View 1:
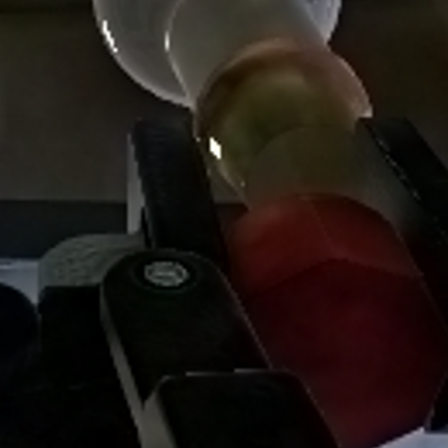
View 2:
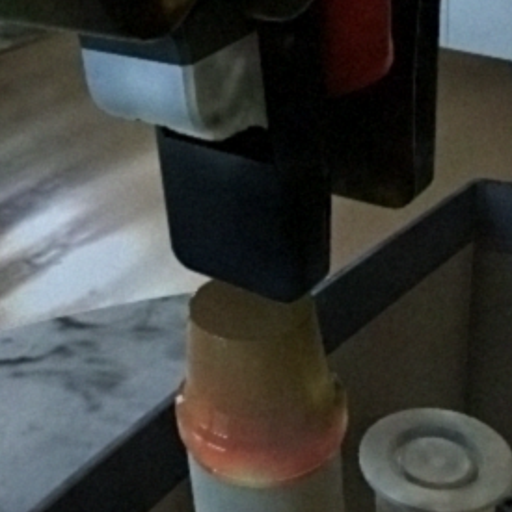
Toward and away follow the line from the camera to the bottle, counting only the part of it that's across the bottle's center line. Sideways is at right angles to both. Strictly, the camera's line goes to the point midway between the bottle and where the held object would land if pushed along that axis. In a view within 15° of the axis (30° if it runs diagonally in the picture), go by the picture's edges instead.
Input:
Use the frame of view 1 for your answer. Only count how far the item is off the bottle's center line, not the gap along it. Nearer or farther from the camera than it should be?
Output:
nearer
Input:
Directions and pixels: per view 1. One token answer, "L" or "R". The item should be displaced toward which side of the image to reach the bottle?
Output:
R
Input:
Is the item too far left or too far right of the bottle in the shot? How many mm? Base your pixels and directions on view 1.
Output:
Left, 5.8 mm
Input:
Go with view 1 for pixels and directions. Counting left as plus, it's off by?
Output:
5.8 mm
